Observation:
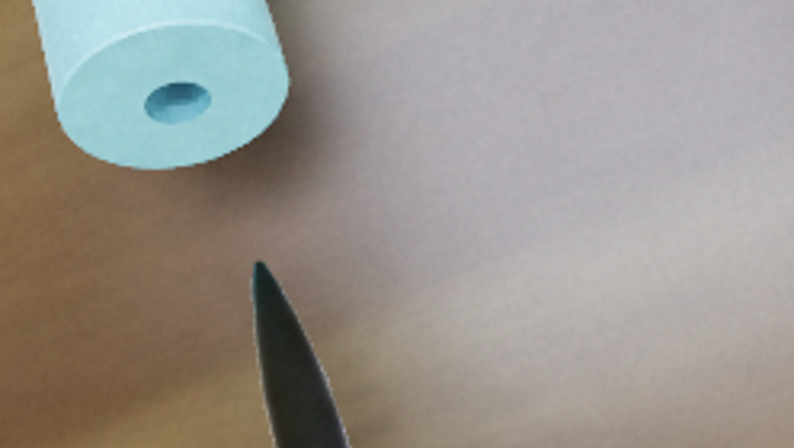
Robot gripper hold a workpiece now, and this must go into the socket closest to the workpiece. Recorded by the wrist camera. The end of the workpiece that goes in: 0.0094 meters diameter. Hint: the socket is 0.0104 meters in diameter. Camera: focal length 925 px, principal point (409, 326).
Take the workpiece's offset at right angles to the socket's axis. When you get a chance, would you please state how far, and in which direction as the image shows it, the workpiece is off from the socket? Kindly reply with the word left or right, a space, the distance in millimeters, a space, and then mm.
right 5.5 mm
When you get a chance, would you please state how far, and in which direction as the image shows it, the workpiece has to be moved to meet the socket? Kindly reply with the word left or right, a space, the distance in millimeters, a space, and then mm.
left 5.5 mm
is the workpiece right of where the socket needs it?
yes
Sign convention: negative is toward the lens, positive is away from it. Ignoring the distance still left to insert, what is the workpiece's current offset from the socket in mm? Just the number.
9.2
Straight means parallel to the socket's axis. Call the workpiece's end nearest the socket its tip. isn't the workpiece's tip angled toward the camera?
no
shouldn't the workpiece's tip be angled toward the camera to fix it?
yes
